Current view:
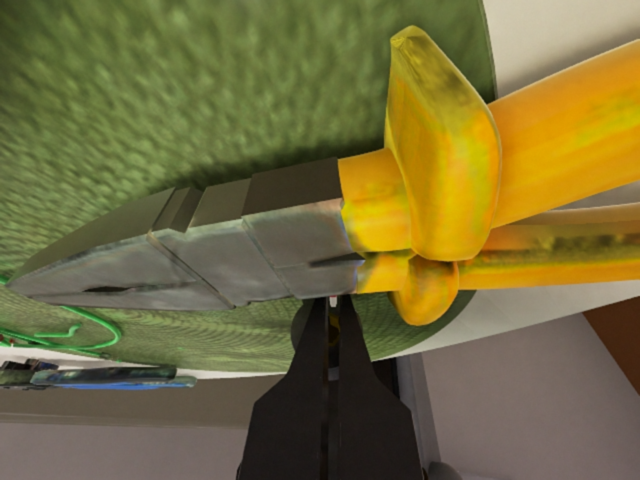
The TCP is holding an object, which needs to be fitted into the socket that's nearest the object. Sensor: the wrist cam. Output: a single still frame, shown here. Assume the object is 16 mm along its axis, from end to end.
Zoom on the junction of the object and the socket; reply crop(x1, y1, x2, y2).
crop(280, 270, 390, 380)
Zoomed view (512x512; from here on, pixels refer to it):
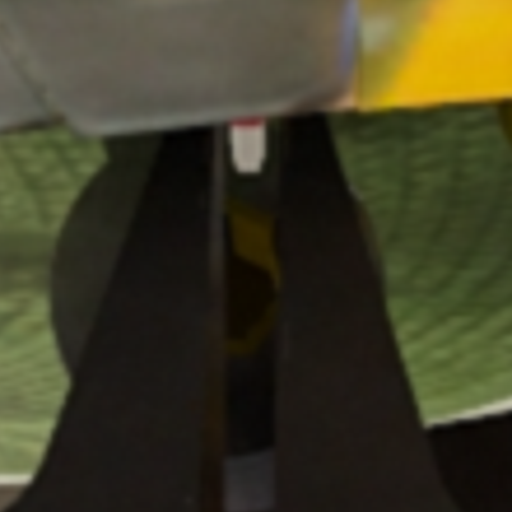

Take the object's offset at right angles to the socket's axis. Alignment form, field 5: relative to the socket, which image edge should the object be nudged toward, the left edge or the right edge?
Left edge

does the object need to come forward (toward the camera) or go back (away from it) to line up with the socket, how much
forward, 6.7 mm

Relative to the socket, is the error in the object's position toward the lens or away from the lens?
Away from the lens

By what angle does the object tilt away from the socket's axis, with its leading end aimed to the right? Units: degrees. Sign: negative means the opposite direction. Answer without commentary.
-2

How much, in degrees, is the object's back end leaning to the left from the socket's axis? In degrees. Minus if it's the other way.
-2

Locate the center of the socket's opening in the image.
(214, 272)

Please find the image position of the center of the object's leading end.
(247, 162)

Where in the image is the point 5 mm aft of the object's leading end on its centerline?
(246, 130)

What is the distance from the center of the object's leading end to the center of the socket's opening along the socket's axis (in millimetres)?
2.4

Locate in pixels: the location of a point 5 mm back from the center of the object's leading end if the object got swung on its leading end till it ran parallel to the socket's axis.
(244, 133)
